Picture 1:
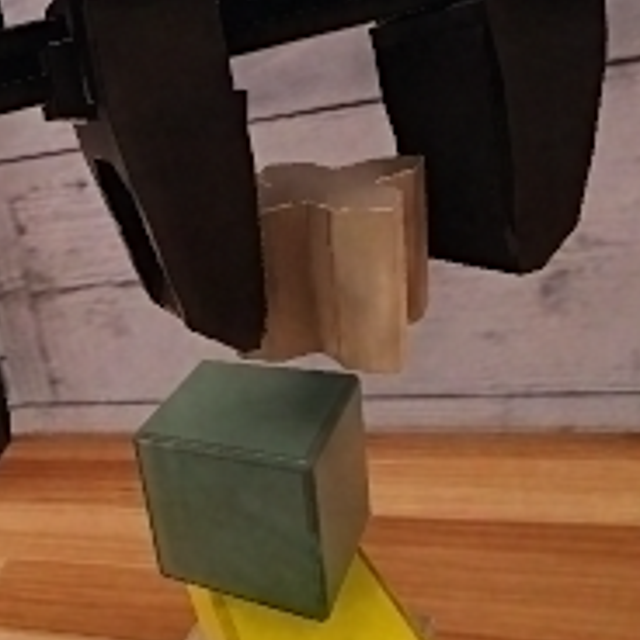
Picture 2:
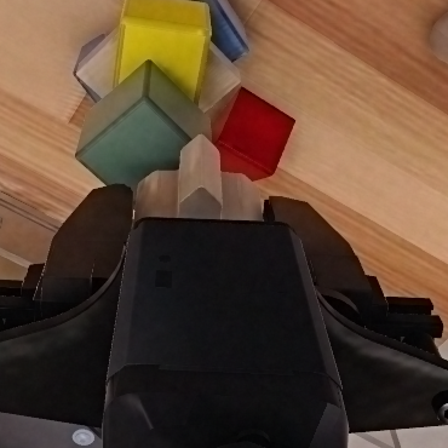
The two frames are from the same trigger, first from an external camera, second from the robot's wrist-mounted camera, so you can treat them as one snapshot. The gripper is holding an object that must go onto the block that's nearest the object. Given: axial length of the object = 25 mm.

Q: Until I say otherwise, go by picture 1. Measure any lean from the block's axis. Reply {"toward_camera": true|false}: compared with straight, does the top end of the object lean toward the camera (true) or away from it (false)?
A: {"toward_camera": true}
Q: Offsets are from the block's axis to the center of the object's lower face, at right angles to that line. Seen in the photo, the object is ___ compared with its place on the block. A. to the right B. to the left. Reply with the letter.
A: A
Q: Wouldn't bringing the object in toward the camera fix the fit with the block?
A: Yes
